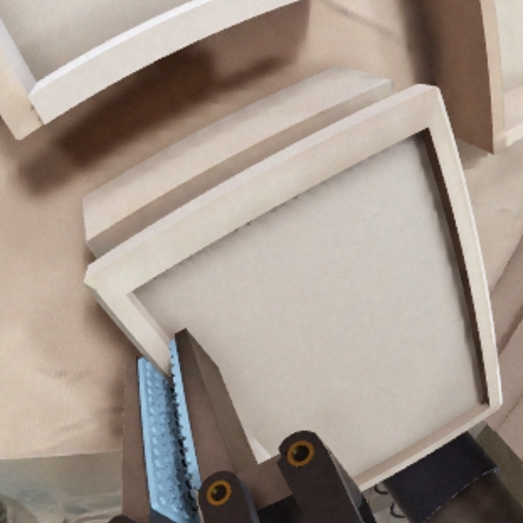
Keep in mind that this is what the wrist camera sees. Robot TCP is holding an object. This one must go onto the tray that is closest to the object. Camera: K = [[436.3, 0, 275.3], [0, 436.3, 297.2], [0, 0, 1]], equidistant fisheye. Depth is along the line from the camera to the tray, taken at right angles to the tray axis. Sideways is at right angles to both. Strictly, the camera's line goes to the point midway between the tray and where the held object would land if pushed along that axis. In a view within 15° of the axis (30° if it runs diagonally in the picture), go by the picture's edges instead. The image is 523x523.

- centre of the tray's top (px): (313,310)
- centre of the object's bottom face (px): (349,349)
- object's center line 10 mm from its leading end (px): (358,364)
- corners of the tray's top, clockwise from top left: (83,242), (393,78), (429,345), (259,454)
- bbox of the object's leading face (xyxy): [86, 82, 491, 502]
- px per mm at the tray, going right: 2.1
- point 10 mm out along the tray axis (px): (323,323)
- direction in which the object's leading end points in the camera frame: [-0.24, -0.49, 0.84]
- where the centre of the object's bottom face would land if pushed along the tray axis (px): (314,307)

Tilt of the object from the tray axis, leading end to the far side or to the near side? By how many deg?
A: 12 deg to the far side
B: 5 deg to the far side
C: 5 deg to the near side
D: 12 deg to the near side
A

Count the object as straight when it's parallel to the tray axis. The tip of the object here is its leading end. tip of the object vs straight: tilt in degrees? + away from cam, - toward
+12°

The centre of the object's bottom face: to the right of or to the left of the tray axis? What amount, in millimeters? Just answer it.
1 mm right

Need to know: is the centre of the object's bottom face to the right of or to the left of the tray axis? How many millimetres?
1 mm right

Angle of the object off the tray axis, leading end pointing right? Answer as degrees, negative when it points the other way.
5

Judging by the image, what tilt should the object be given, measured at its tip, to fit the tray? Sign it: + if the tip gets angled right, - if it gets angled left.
-5°

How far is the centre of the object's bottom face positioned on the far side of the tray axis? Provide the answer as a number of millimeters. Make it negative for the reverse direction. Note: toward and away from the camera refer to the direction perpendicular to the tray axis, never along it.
-1

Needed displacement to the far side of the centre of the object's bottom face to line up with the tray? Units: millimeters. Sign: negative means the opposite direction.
1

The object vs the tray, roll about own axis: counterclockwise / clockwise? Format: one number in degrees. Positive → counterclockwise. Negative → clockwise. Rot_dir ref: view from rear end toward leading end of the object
4
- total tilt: 13 deg
